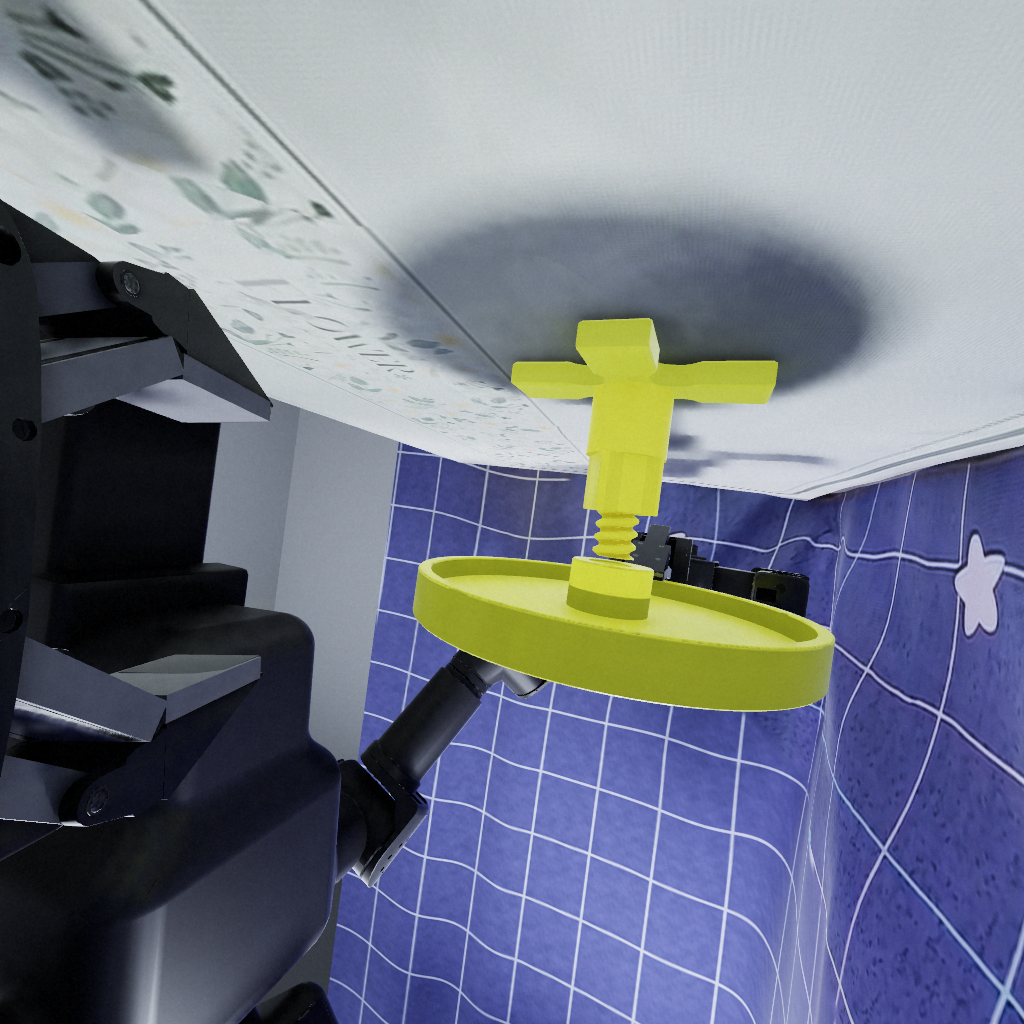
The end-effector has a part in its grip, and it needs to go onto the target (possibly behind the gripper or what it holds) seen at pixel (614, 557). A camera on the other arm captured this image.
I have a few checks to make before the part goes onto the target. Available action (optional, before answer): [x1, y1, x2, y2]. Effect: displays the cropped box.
[550, 540, 680, 670]
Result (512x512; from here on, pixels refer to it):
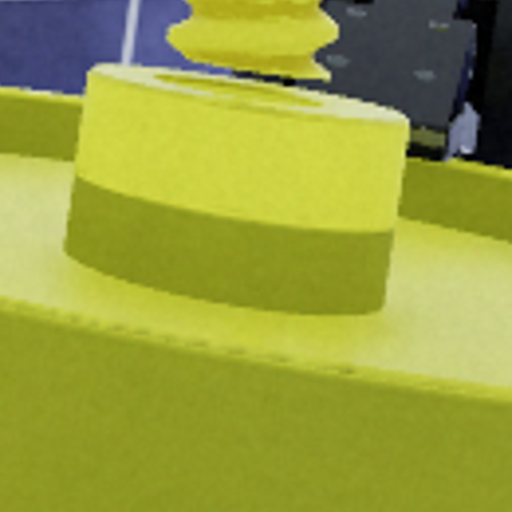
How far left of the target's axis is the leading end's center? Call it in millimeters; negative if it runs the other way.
+1
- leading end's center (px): (247, 90)
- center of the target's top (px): (254, 66)
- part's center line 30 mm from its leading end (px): (214, 319)
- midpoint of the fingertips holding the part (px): (353, 210)
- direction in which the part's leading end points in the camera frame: [0.14, -0.99, 0.00]
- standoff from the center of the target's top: 3 mm
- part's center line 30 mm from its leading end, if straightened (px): (218, 319)
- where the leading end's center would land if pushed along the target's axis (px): (249, 69)
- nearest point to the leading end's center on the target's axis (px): (251, 87)
